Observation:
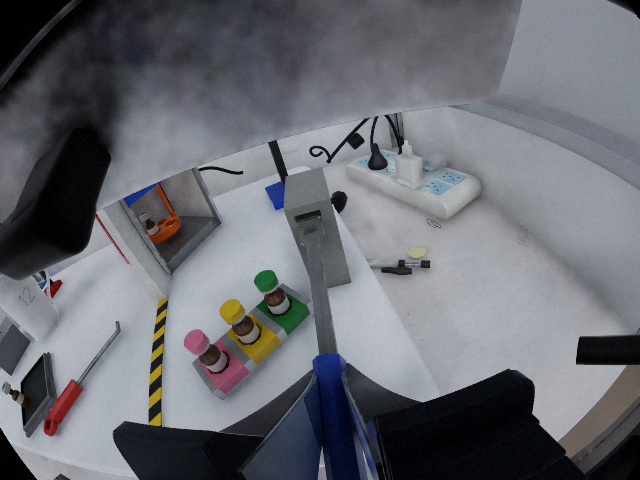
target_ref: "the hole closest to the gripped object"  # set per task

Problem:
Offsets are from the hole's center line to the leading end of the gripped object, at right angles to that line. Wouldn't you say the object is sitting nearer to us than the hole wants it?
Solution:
No
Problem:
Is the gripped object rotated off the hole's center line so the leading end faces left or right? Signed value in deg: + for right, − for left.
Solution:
-1
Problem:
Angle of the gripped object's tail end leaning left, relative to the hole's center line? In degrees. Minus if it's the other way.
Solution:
-1
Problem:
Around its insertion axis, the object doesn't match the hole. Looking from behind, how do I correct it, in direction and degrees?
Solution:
Clockwise by 9°
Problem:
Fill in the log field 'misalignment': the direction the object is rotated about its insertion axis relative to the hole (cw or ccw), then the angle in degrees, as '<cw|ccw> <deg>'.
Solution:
ccw 9
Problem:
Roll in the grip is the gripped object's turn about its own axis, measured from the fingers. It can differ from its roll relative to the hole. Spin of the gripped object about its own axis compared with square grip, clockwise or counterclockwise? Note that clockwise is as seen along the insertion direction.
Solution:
counterclockwise
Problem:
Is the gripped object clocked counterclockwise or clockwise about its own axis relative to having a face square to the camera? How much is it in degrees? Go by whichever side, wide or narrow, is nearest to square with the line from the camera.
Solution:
18° counterclockwise
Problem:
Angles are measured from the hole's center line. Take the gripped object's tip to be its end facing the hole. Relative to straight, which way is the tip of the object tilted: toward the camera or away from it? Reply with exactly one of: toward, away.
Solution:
toward
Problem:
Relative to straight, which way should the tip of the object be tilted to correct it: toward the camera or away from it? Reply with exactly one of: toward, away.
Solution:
away
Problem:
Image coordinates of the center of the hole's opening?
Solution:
(307,216)
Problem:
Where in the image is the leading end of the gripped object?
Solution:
(309,220)
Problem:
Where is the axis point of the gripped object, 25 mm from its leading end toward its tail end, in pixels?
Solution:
(312,245)
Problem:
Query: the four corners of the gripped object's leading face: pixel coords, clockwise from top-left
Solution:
(296,223), (319,214), (321,218), (299,227)
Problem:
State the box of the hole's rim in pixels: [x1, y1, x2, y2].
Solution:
[294, 210, 321, 222]
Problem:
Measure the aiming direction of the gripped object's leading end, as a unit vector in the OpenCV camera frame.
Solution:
[-0.11, -0.65, 0.75]
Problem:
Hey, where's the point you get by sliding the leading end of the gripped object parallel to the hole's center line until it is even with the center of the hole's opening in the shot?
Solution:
(309,219)
